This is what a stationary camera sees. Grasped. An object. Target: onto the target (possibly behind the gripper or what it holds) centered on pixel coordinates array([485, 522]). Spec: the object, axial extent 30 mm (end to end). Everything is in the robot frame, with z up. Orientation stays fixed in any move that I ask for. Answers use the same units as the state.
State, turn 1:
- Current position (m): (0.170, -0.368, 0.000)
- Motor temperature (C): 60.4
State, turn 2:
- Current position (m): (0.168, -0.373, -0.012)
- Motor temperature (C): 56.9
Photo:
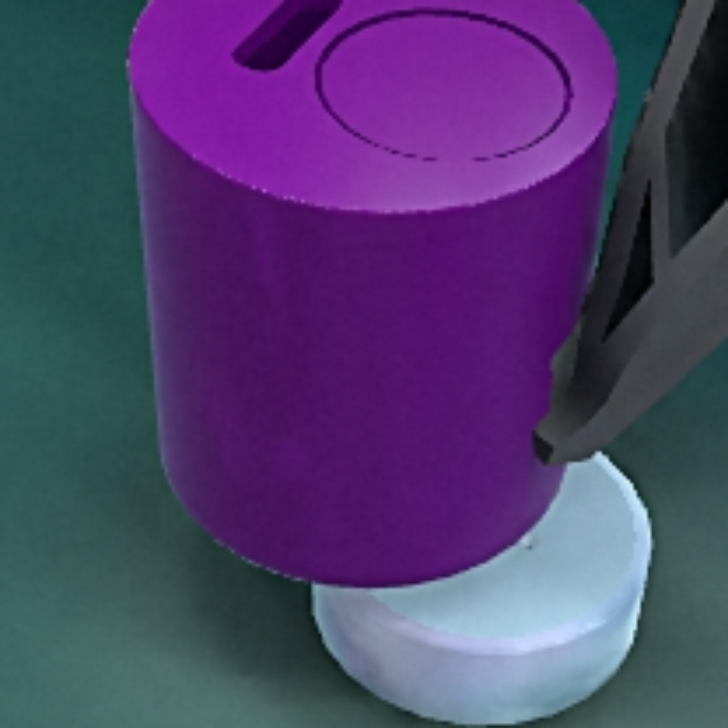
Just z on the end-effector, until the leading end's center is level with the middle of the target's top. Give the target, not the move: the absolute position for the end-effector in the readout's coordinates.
(0.168, -0.373, -0.015)
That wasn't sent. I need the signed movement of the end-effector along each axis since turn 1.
(-0.002, -0.005, -0.012)
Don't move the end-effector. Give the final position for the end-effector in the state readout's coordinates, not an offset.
(0.168, -0.373, -0.012)
